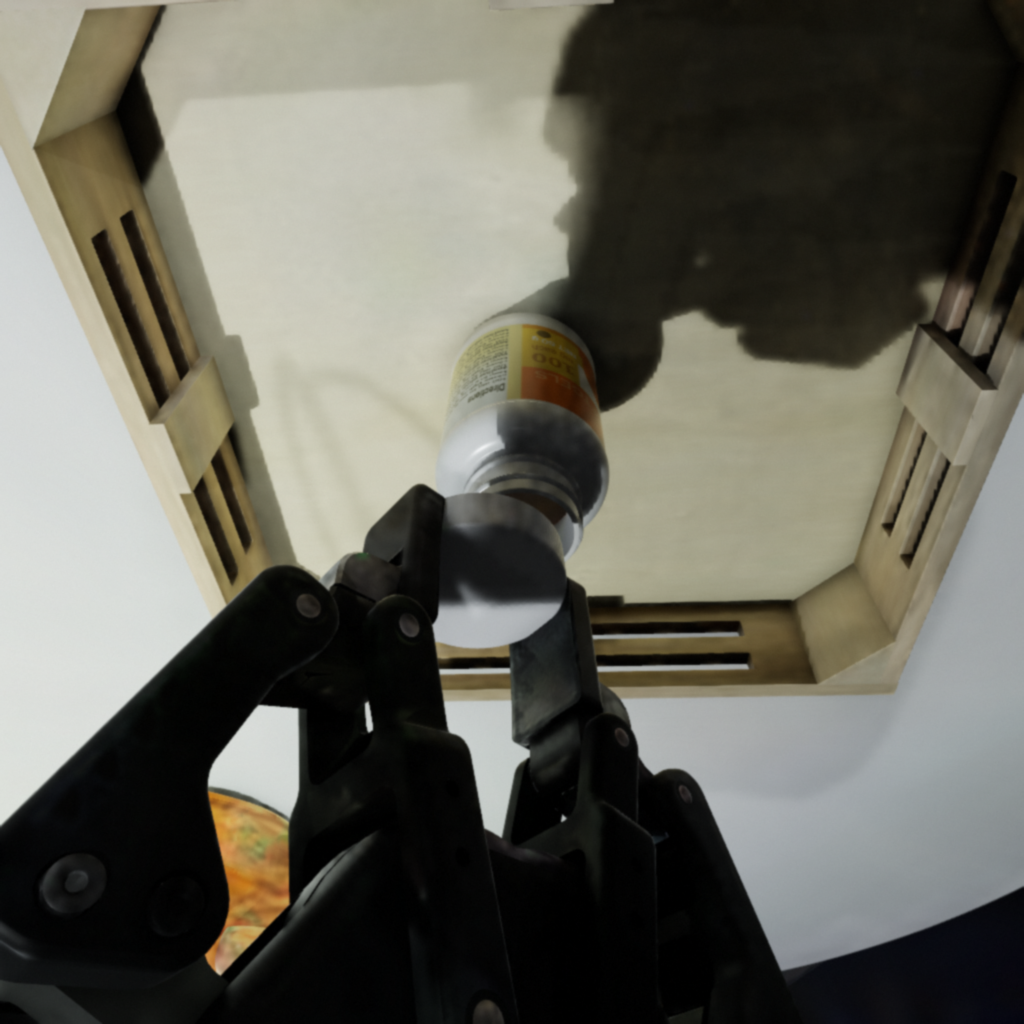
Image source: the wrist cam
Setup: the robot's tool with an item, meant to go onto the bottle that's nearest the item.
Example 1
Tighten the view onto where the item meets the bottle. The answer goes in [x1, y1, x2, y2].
[280, 190, 770, 680]
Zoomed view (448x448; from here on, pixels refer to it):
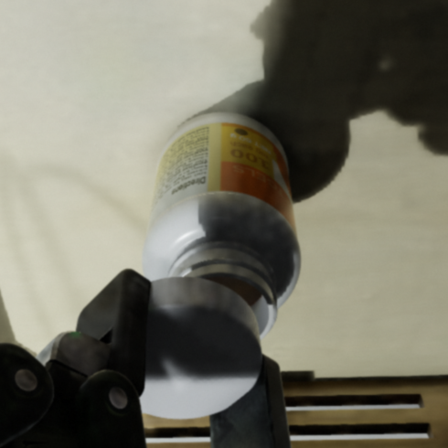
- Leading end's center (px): x=181, y=337
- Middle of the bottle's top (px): x=220, y=315
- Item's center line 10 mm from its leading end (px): x=182, y=364
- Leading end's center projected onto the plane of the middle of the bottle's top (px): x=188, y=258
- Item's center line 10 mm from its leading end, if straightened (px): x=179, y=364
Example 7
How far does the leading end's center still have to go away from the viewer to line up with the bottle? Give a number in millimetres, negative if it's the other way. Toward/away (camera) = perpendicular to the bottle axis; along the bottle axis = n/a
22
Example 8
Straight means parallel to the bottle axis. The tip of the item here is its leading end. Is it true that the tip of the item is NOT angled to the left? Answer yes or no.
no
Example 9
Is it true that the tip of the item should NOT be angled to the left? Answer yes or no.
yes
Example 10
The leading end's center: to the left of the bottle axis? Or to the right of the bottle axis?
Left
